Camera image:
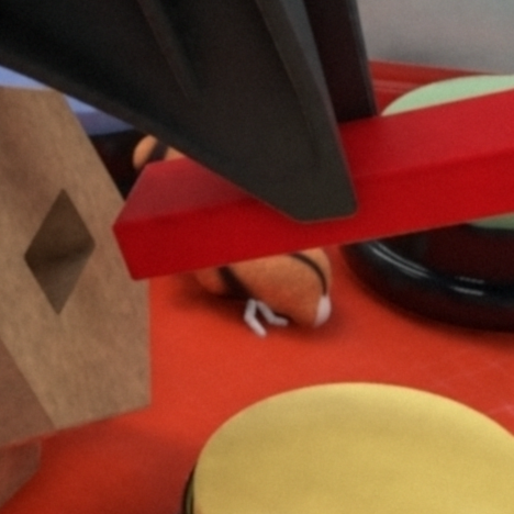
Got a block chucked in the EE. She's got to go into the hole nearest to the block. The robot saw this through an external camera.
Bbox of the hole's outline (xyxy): [22, 185, 96, 317]
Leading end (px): (137, 222)
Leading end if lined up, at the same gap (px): (138, 223)
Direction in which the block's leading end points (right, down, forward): [-0.90, 0.14, 0.42]
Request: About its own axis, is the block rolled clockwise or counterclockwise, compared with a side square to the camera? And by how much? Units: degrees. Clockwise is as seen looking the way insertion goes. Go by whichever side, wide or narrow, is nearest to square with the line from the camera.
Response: Counterclockwise, 24.6°
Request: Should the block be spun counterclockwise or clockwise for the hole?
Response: Counterclockwise
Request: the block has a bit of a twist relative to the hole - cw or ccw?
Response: cw
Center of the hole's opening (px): (60, 250)
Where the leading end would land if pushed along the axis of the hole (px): (60, 249)
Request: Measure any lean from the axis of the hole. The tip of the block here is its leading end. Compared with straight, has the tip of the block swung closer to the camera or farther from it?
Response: closer
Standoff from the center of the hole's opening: 19 mm
